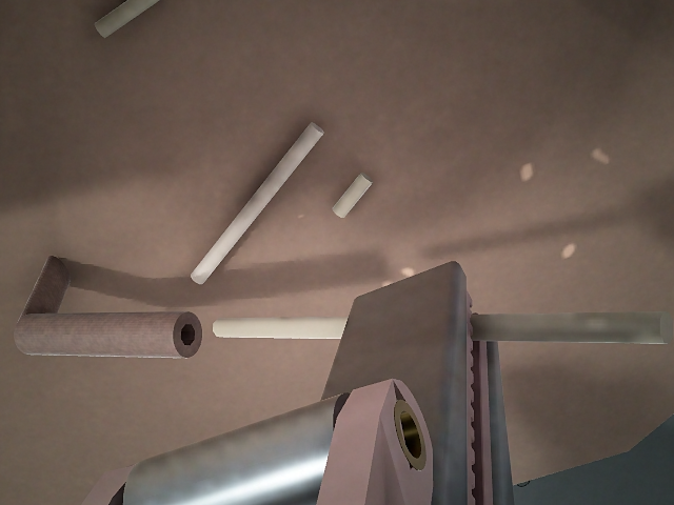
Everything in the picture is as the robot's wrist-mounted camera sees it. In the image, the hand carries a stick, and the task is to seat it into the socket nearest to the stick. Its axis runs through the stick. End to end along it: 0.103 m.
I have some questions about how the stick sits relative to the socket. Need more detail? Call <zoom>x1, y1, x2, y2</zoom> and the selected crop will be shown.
<zoom>140, 230, 370, 460</zoom>
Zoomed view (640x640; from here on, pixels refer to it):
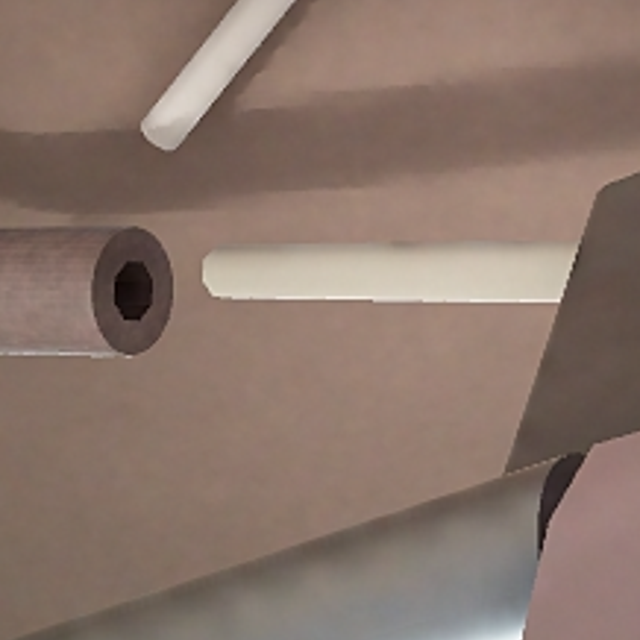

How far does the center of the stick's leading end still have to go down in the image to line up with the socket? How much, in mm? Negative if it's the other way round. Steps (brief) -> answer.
Leading end at (224, 271), socket at (133, 290)
Gap along the axis ≈ 9.5 mm
Pushed straight in, it lands at (134, 271)
Its miss has a component of 19.5 px up in the image
Scale that way ≈ 11.79 px/mm
Offset = 19.5 / 11.79 = 1.7 mm
=> +1.7

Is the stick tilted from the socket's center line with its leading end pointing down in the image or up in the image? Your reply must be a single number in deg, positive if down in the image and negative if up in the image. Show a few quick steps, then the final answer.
Leading end at (224, 271)
30 mm back along its center line: (464, 271)
If it were straight, that would be at (540, 270)
The difference has a component of 1.1 px down in the image
At about 13.42 px/mm, that's 1.1 / 13.42 = 0.1 mm
Its back end leans asin(0.1 / 30) = 0° that way
=> 0

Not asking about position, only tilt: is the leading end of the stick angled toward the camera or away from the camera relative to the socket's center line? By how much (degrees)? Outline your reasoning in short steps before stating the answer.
If it were straight, the stick would be seen about 53° from end-on
It's seen about 35° from end-on
Its back end leans 53 - 35 = 18° toward the camera, so its leading end points away from the camera
=> Away, 18 degrees

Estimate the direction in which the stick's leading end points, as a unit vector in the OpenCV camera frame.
[-0.69, 0.07, 0.72]

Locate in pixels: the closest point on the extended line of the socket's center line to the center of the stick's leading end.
(223, 291)
